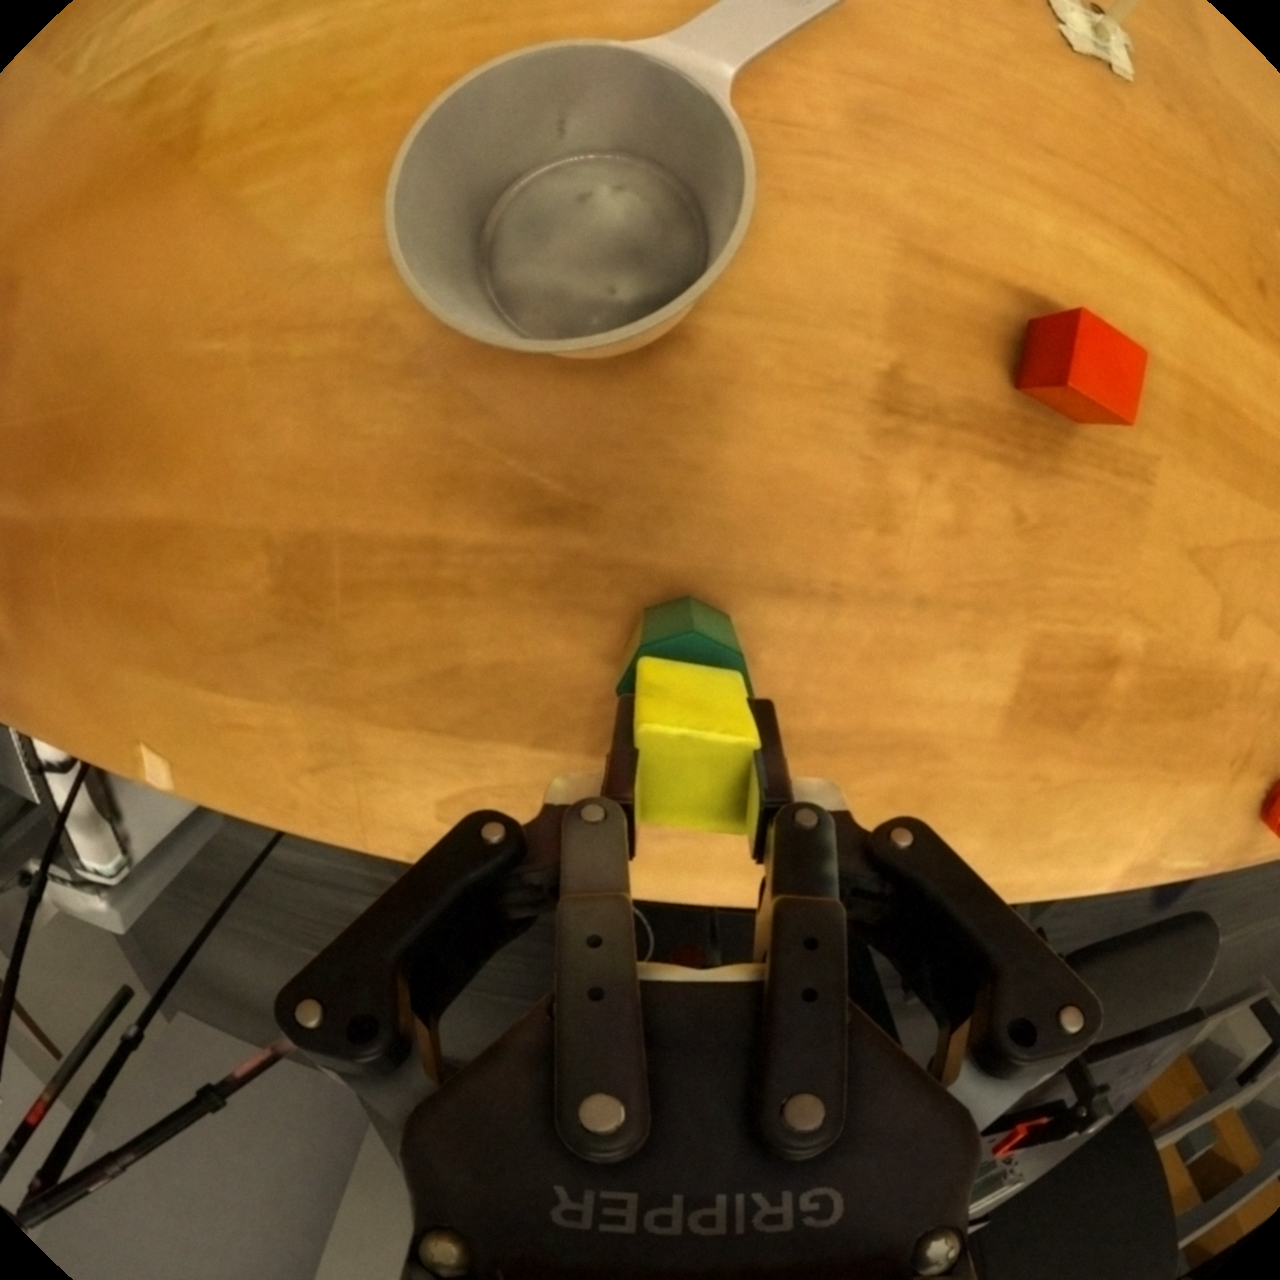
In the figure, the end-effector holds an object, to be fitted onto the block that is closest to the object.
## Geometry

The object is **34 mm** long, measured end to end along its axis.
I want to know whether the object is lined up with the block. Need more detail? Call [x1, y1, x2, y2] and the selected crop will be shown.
[580, 570, 830, 820]
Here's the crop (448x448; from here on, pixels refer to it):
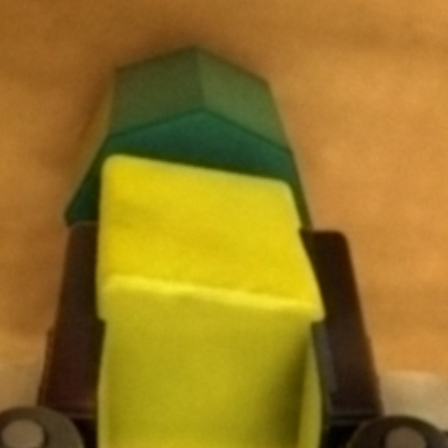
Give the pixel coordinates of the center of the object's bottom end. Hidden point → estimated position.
[195, 249]
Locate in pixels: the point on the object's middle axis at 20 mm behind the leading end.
[202, 323]
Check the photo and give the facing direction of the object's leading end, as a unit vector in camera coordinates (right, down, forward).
[0.03, -0.41, 0.91]
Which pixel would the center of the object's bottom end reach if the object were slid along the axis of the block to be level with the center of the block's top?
[194, 240]
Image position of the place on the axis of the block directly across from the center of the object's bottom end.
[191, 238]
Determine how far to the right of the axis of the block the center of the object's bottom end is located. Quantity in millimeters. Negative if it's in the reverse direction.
1
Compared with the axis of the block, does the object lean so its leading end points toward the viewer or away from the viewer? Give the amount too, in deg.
5 degrees toward
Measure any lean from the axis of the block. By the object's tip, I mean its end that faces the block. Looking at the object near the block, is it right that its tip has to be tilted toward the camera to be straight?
No
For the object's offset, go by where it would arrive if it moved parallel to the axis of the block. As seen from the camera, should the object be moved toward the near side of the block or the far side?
near
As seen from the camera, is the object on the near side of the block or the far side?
far
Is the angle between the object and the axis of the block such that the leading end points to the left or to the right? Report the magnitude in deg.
0 degrees
